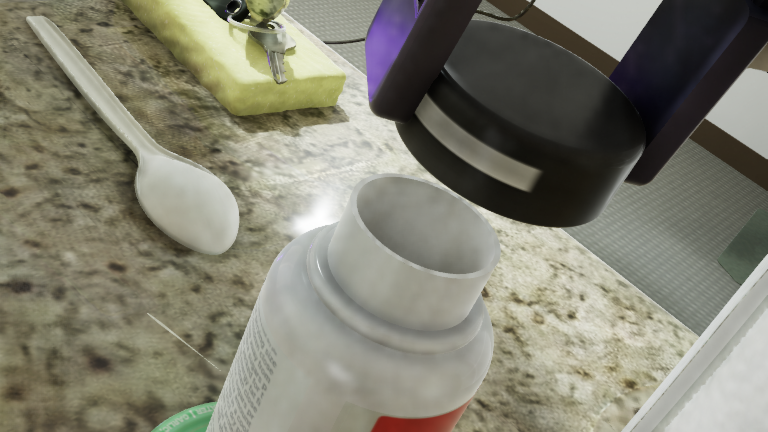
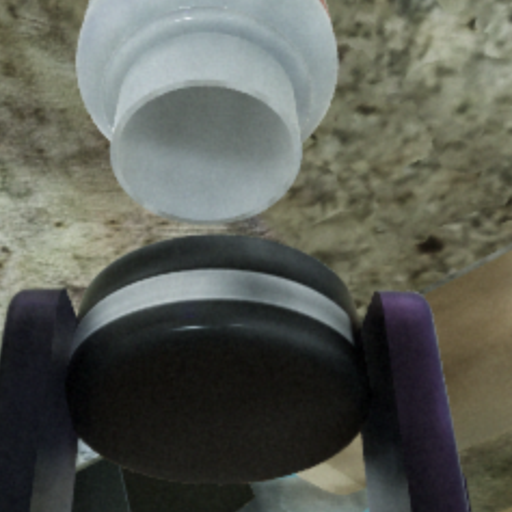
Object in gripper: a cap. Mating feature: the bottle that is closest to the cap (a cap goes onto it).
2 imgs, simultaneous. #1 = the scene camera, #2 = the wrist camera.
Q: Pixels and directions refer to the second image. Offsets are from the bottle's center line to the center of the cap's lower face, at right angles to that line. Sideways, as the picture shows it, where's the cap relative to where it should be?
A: Too far right
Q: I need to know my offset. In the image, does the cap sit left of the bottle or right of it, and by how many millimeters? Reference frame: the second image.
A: Right of it, 1.9 mm
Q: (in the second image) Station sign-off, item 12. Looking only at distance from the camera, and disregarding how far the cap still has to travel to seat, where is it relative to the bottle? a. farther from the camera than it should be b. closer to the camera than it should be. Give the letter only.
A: a
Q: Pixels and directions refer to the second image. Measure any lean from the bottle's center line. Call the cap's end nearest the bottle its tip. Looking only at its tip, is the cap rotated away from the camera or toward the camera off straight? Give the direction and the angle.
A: Toward the camera, 2.5°
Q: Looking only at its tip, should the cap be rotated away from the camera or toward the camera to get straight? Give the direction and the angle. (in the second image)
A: Away from the camera, 2.5°
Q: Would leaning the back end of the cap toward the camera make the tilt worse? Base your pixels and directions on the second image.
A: No
